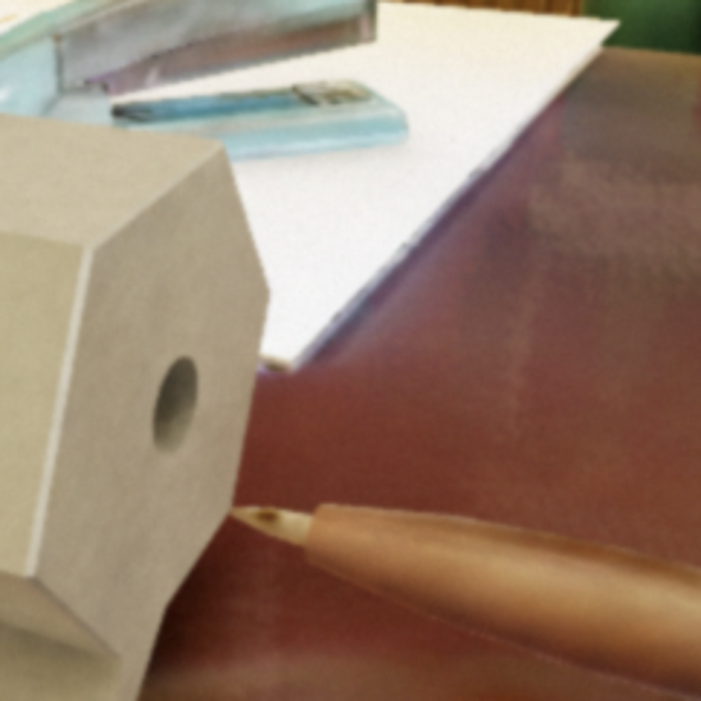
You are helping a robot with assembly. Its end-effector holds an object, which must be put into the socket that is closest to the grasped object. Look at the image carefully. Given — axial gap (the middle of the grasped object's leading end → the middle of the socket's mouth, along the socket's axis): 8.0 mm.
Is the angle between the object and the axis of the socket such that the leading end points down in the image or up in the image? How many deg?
0.0°
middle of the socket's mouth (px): (176, 406)
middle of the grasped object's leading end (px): (231, 511)
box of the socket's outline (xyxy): [153, 355, 197, 457]
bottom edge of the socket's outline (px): (163, 457)
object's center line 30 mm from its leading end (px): (558, 597)
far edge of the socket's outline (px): (194, 412)
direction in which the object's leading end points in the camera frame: [-0.91, -0.18, 0.38]
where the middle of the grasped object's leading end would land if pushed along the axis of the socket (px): (156, 491)
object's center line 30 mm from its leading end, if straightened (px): (558, 597)
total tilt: 0.7°
